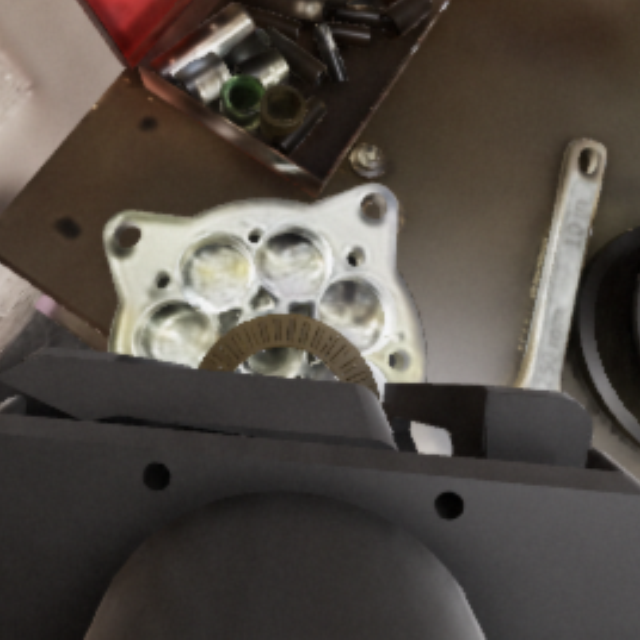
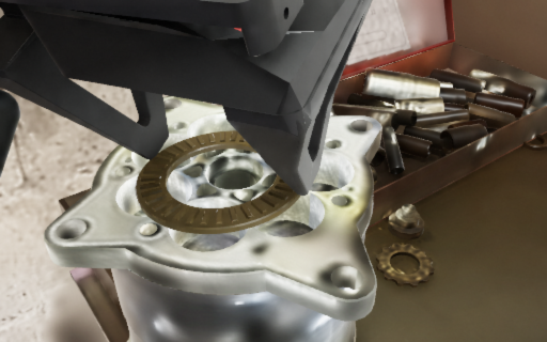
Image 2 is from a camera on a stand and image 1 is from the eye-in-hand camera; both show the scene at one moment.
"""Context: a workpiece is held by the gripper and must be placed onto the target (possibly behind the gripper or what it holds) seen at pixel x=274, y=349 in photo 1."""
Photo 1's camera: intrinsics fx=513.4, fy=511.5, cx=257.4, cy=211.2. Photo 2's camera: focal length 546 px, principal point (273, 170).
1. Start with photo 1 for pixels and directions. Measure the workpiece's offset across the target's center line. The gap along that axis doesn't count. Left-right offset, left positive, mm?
-2.2 mm
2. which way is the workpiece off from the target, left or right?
right
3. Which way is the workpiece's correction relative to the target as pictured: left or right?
Left
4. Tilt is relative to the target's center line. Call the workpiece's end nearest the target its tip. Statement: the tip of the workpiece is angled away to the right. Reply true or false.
true
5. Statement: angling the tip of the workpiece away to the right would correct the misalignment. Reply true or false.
false
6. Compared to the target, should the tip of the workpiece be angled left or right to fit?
Left.
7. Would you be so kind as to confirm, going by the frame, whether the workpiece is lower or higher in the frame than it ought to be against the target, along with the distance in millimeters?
Lower, 20.7 mm
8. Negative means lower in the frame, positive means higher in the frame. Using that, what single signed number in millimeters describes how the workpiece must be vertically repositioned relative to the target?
+20.7 mm
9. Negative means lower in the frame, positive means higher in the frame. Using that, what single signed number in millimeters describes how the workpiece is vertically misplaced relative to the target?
-20.7 mm
